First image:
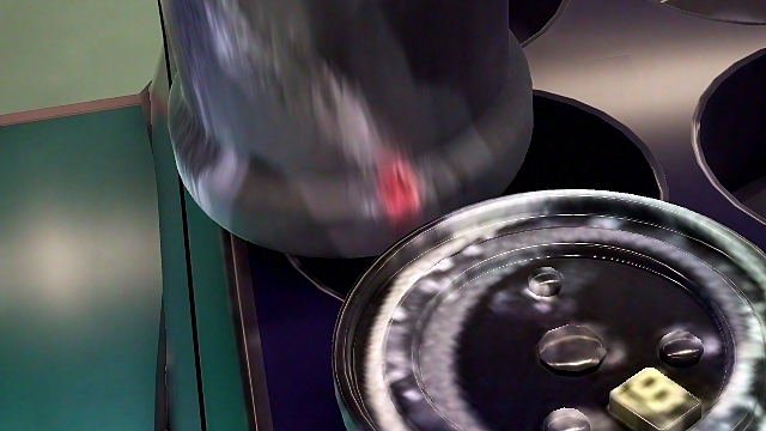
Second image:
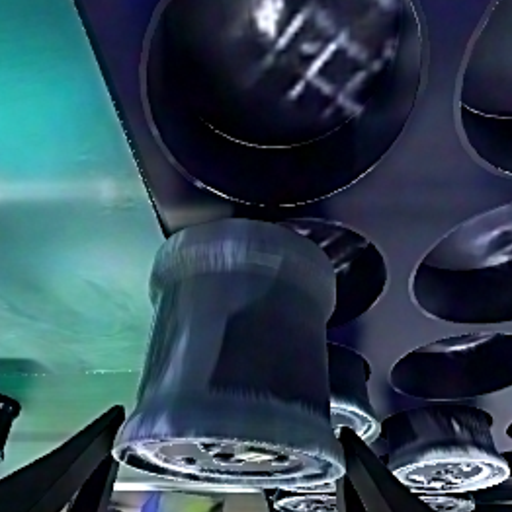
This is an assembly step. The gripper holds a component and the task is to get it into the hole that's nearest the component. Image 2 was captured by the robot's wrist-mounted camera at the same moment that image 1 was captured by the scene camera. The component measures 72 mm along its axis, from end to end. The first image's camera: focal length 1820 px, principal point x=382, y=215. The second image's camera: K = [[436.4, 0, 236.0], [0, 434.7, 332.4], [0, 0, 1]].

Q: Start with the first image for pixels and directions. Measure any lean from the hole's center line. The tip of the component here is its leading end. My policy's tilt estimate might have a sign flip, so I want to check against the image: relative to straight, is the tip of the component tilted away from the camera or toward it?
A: The tip is tilted away from the camera.
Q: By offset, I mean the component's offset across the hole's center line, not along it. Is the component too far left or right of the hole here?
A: left
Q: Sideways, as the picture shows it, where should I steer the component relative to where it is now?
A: Further right
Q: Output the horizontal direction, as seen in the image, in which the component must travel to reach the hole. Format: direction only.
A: right
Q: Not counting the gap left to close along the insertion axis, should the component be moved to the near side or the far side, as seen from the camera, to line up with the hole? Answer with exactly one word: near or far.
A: near
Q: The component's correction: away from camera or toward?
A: Toward the camera.
